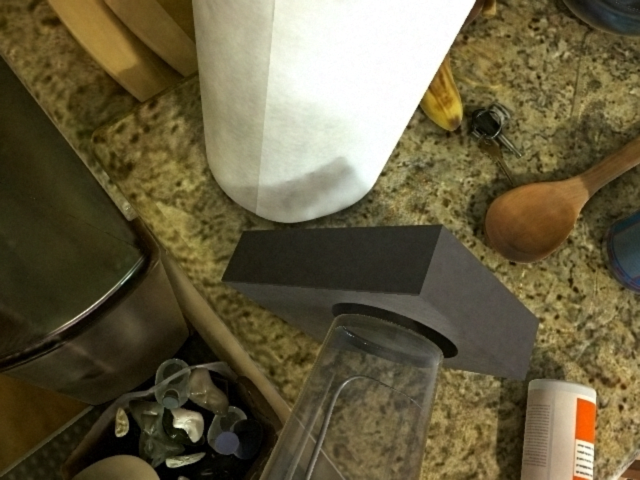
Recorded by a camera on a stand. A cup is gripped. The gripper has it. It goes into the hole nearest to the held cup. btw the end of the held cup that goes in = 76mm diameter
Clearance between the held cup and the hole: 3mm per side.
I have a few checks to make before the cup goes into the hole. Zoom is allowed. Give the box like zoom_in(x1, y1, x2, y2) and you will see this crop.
zoom_in(240, 200, 520, 480)
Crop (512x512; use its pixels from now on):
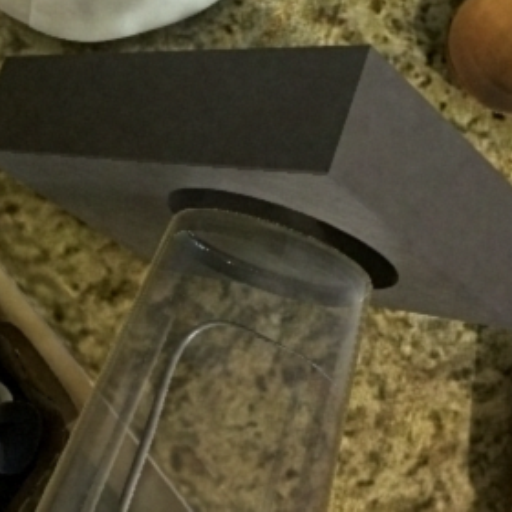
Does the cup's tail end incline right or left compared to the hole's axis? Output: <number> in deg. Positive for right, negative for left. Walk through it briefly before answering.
Leading end at (272, 248)
50 mm back along its center line: (225, 389)
If it were straight, that would be at (223, 389)
The difference has a component of 2.1 px right
At about 3.09 px/mm, that's 2.1 / 3.09 = 0.7 mm
Its tail end leans asin(0.7 / 50) = 1° that way, so its leading end points left
Answer: +1
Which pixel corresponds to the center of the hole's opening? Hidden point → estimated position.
(279, 240)
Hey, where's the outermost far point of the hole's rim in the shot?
(270, 267)
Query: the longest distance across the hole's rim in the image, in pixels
245
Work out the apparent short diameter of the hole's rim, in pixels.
62
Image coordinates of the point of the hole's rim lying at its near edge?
(290, 208)
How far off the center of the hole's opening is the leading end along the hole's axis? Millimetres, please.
2.1 mm
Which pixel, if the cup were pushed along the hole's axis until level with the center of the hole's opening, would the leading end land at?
(274, 242)
